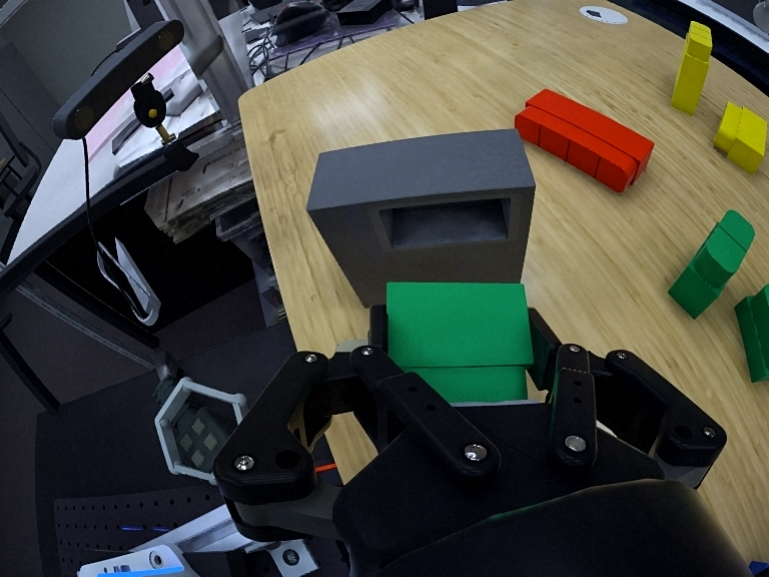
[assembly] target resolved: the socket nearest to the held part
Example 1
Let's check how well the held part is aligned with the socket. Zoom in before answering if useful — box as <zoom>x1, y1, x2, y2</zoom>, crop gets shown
<zoom>360, 180, 640, 460</zoom>
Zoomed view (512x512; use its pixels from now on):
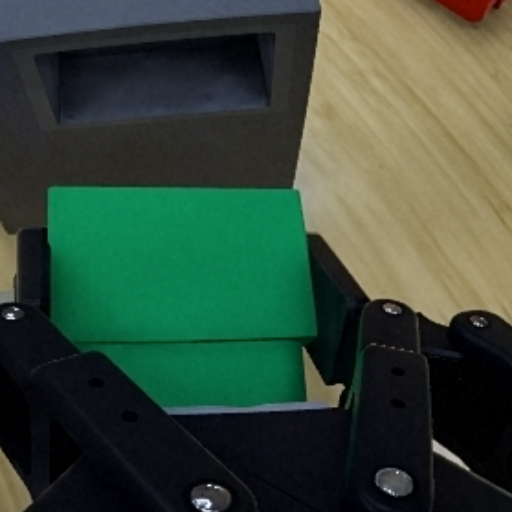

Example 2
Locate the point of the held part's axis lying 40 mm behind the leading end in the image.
[177, 365]

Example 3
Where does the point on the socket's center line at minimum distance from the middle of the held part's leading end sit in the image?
[166, 196]

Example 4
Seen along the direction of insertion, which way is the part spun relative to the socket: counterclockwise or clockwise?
It's spun clockwise.

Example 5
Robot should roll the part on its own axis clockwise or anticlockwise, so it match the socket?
anticlockwise

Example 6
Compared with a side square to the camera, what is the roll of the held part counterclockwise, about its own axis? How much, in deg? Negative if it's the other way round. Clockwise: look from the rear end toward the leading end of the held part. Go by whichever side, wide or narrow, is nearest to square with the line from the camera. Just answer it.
-12

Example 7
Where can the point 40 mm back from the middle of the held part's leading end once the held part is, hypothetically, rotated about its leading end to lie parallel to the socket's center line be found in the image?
[174, 363]

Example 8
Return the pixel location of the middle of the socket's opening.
[158, 81]

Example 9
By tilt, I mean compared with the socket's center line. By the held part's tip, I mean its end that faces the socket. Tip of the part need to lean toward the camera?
No

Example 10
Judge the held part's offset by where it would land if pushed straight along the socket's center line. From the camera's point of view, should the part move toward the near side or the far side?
Toward the near side.

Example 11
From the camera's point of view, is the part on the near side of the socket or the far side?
The far side.

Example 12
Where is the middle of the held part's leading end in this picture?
[168, 214]

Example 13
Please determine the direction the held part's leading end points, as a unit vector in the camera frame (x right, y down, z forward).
[0.01, -0.90, 0.43]

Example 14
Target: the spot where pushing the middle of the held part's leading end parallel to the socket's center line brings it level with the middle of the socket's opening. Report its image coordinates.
[161, 101]
